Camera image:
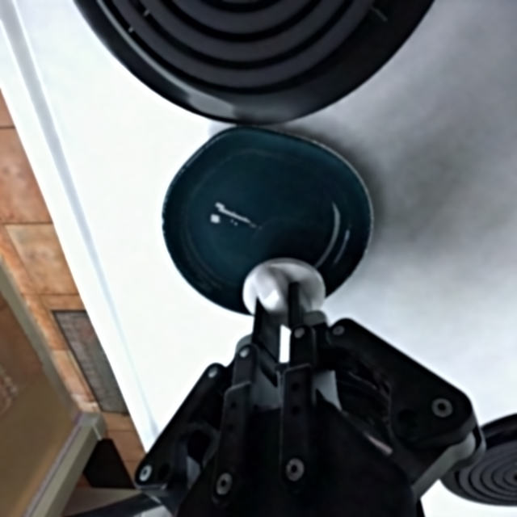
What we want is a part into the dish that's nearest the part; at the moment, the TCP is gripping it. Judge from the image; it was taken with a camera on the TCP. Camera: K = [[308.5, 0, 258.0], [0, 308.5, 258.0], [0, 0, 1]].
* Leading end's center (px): [283, 291]
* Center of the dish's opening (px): [264, 238]
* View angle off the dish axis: 26 deg
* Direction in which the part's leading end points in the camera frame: [0.05, -0.56, 0.83]
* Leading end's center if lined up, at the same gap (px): [263, 245]
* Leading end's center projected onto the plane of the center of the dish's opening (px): [283, 281]
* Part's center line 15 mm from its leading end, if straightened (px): [284, 305]
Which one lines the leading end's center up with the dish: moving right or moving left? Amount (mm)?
13 mm left
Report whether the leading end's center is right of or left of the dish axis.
Right
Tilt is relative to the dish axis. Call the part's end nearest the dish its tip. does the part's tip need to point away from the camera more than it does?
yes
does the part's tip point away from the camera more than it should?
no
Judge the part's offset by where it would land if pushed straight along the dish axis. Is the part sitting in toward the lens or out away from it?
out
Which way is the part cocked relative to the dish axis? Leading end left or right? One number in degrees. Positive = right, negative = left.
0
